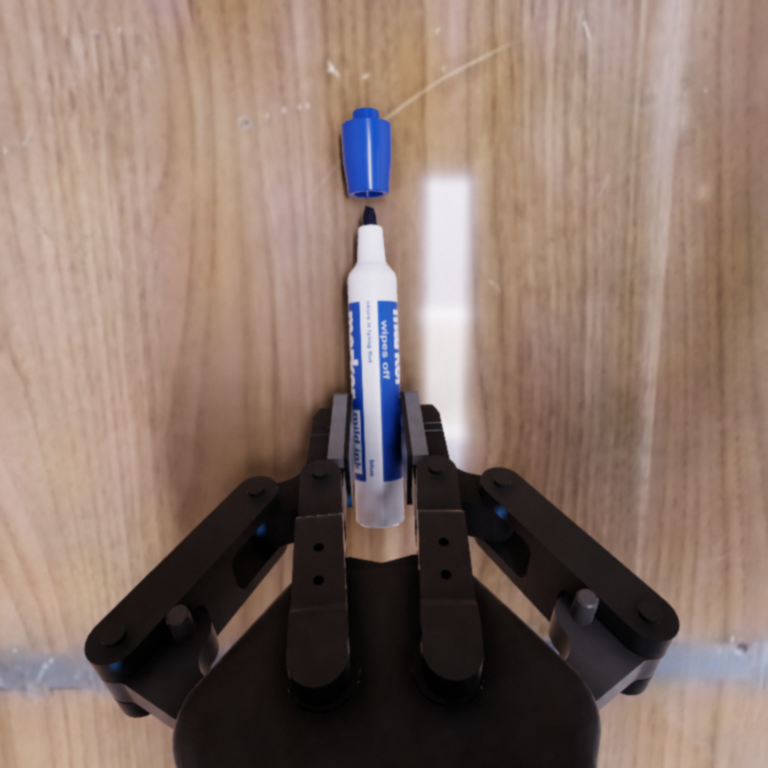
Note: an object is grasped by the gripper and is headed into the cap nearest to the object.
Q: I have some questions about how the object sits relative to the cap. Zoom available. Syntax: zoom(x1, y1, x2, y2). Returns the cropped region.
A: zoom(280, 160, 430, 310)
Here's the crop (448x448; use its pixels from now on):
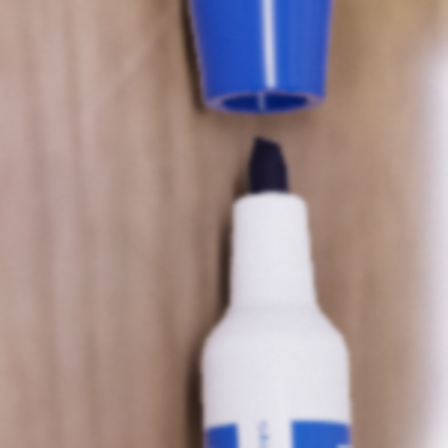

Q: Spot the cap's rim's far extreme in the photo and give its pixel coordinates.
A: (265, 111)

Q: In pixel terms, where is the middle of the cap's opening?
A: (264, 102)

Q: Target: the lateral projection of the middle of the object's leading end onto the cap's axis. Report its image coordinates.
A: (265, 134)

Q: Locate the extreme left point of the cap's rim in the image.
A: (221, 104)

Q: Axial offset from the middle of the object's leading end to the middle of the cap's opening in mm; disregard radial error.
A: 3.7 mm

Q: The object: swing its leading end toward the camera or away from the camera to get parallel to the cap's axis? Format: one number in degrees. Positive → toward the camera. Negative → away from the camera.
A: 7

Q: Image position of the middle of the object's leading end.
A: (262, 132)

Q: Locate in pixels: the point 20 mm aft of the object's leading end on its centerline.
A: (268, 296)

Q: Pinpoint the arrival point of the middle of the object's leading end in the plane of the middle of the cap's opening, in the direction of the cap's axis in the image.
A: (261, 100)
